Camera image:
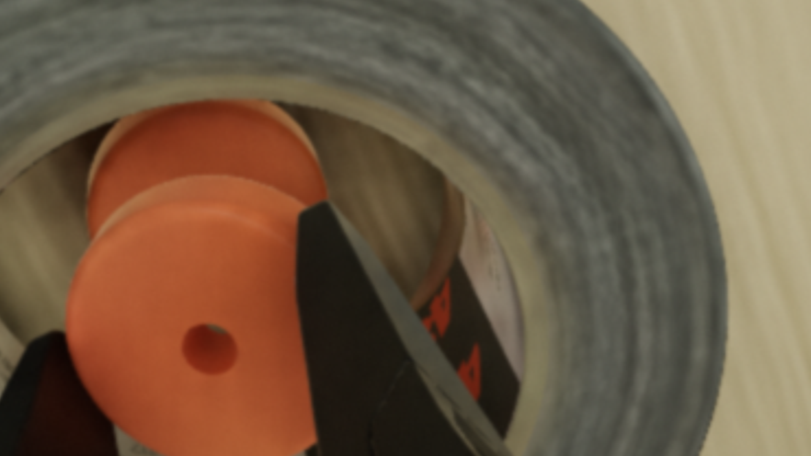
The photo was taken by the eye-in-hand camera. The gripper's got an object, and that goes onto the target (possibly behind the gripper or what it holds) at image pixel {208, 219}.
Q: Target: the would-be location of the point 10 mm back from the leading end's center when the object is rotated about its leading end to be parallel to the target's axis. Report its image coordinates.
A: (229, 347)
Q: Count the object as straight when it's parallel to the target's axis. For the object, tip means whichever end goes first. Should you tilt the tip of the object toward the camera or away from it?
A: toward
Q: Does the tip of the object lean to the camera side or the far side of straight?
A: It leans to the far side, by 3°.
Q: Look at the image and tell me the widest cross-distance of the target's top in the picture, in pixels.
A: 243 px
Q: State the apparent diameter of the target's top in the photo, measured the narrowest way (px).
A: 215 px
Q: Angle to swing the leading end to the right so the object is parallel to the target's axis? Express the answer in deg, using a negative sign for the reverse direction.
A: -15
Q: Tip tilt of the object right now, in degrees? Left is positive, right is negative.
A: -15°
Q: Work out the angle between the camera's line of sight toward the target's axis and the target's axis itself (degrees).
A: 27°
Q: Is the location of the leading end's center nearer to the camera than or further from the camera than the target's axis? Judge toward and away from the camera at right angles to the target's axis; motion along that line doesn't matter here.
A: nearer
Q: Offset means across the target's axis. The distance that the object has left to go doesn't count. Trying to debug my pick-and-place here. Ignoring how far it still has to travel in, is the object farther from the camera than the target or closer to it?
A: Closer
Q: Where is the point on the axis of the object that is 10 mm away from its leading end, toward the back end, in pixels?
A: (207, 344)
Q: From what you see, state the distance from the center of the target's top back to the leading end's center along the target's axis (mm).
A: 32.5 mm
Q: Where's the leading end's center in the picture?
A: (223, 304)
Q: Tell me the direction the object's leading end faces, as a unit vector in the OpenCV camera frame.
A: [0.25, -0.33, 0.91]
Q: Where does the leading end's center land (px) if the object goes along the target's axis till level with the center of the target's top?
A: (207, 194)
